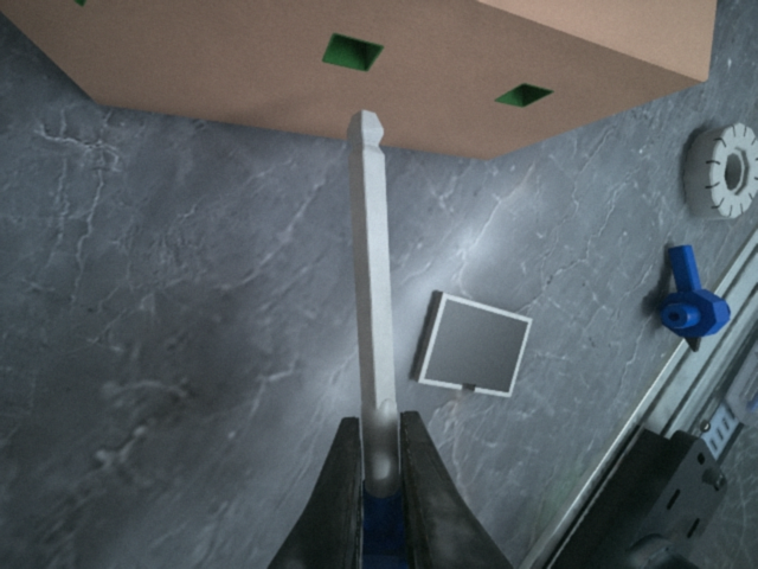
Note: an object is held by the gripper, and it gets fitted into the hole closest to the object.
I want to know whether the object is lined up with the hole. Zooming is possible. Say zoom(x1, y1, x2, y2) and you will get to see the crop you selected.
zoom(190, 0, 480, 290)
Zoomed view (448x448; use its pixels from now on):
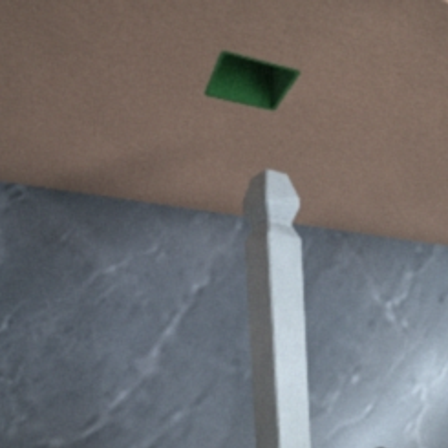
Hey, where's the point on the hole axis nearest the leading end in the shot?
(249, 162)
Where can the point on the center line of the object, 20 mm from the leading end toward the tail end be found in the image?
(275, 299)
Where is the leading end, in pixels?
(269, 175)
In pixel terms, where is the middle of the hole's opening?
(250, 83)
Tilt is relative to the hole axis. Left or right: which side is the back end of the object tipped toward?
Right
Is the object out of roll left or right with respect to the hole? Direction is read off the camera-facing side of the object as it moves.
Right
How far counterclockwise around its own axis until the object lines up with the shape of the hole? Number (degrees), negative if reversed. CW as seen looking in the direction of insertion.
18
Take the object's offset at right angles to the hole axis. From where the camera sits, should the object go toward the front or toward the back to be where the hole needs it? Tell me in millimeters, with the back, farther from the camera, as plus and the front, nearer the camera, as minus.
-4.5 mm
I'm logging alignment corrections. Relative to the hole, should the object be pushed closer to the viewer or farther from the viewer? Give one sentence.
It should be pushed closer to the viewer.
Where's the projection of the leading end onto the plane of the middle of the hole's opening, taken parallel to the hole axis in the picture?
(270, 101)
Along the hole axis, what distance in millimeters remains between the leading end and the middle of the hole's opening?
11.5 mm
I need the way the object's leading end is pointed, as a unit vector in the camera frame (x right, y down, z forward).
[-0.05, -0.99, -0.10]
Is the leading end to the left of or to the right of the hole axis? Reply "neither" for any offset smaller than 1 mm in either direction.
Right
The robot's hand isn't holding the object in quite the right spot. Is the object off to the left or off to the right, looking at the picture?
It's off to the right.
